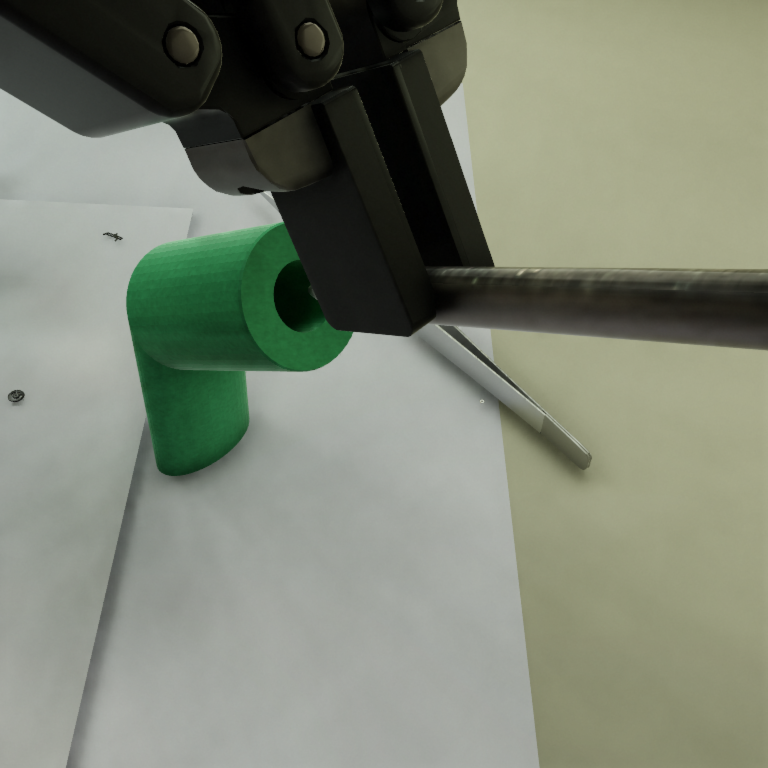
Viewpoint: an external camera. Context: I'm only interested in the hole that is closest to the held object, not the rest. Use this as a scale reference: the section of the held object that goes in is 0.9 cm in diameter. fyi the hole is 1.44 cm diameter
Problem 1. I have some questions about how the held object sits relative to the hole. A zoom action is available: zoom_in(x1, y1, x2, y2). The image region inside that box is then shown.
zoom_in(170, 200, 370, 400)
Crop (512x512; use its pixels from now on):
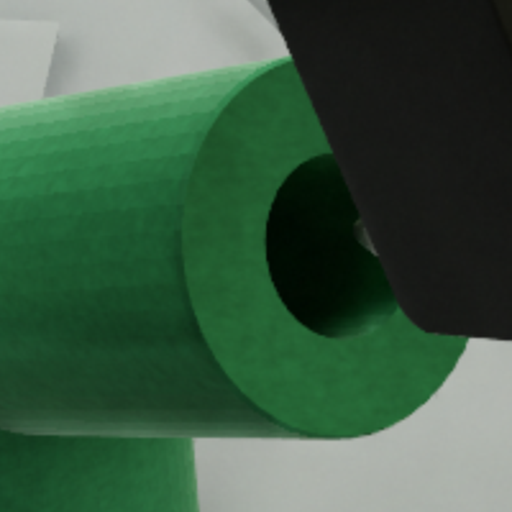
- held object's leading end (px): (360, 230)
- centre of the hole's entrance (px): (341, 246)
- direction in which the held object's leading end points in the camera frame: [-0.63, -0.10, 0.77]
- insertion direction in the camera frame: [-0.67, -0.02, 0.74]
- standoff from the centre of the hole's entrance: 9 mm
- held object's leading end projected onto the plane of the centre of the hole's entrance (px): (288, 236)
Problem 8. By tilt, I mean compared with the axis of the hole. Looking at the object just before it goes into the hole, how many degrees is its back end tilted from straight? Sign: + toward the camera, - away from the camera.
+4°
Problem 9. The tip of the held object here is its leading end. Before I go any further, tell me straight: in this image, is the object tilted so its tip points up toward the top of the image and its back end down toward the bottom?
Yes
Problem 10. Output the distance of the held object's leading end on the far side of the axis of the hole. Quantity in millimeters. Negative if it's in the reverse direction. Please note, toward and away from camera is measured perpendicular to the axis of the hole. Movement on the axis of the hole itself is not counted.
-5
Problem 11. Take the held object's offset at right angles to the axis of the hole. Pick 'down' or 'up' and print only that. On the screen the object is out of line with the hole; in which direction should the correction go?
down
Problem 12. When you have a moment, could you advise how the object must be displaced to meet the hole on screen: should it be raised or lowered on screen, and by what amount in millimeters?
Lowered, 1 mm
